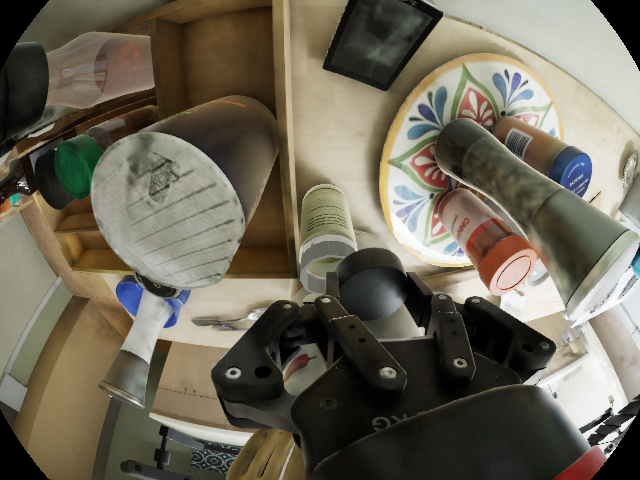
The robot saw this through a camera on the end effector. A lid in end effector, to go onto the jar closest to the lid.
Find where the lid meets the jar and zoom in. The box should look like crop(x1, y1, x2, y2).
crop(250, 140, 500, 390)
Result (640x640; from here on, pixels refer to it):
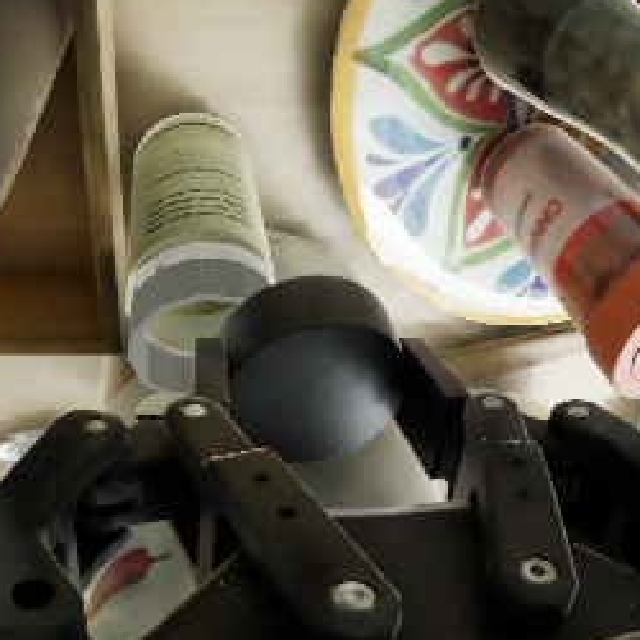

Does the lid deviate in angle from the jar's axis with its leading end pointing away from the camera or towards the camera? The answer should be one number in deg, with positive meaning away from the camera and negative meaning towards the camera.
6

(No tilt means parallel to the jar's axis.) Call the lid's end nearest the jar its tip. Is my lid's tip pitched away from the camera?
Yes.
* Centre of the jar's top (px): [207, 354]
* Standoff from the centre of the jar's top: 4.6 mm
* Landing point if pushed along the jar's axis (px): [300, 338]
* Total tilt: 6 degrees
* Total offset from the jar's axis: 26.1 mm
